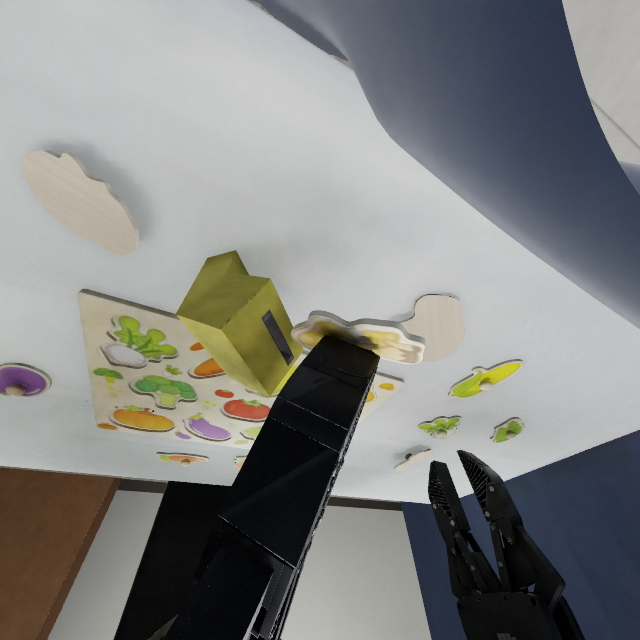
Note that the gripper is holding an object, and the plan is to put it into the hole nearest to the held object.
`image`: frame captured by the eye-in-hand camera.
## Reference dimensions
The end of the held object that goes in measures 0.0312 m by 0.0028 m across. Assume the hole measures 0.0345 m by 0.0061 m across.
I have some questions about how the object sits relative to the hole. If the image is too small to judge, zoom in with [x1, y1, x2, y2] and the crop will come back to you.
[230, 290, 460, 520]
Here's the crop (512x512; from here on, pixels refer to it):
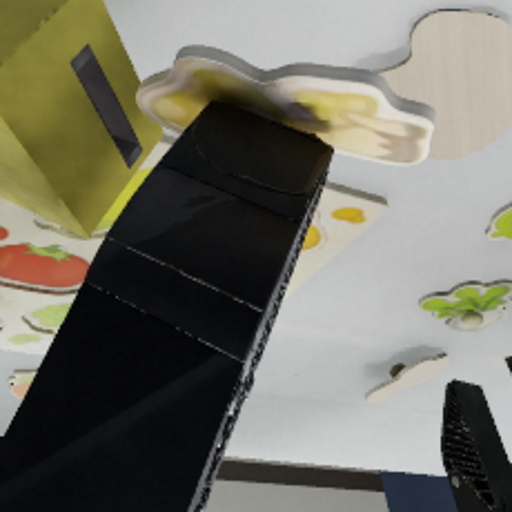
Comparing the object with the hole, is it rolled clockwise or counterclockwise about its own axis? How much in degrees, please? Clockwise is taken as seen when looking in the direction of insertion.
16° counterclockwise
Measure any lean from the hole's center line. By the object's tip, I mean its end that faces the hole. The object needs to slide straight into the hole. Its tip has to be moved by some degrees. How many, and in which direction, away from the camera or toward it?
11 degrees, toward the camera.
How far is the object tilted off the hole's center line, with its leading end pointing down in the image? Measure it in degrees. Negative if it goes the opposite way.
+12
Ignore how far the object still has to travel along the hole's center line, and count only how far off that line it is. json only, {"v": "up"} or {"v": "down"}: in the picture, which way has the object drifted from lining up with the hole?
{"v": "up"}
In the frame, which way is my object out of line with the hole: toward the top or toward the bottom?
top
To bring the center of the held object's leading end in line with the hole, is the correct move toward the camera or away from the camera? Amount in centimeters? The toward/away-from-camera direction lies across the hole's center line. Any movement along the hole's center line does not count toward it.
0.1 cm away
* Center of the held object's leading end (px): (152, 114)
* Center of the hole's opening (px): (110, 110)
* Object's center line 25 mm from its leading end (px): (233, 114)
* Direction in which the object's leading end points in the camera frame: [-0.76, 0.05, 0.65]
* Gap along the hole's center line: 1.3 cm
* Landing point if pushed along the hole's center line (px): (111, 102)
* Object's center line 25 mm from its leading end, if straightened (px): (239, 140)
